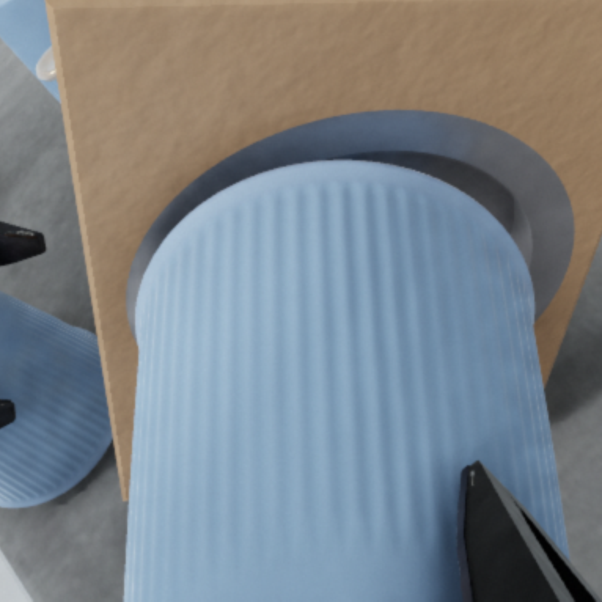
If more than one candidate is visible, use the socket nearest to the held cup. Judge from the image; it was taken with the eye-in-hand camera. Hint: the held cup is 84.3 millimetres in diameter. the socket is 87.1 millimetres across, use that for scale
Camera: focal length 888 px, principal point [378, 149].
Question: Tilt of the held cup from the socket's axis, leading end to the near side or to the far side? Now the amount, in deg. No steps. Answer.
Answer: Far side, 11°

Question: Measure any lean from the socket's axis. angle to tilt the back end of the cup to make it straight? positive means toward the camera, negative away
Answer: -11°

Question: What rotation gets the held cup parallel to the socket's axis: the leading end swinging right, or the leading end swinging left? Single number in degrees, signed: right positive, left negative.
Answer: -6

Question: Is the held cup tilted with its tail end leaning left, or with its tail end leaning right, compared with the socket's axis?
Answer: Left

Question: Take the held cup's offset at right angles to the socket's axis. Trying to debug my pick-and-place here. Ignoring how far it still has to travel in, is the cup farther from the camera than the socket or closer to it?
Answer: Closer

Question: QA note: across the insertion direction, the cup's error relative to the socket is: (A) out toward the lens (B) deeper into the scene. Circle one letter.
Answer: A
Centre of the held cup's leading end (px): [338, 326]
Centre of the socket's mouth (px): [360, 288]
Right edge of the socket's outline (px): [532, 244]
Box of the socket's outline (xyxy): [175, 151, 532, 396]
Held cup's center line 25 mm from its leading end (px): [342, 415]
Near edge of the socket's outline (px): [330, 158]
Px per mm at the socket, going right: 4.1
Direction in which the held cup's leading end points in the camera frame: [-0.07, -0.51, 0.86]
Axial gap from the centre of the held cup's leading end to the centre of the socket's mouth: 19.9 mm
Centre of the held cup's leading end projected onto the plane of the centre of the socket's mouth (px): [322, 258]
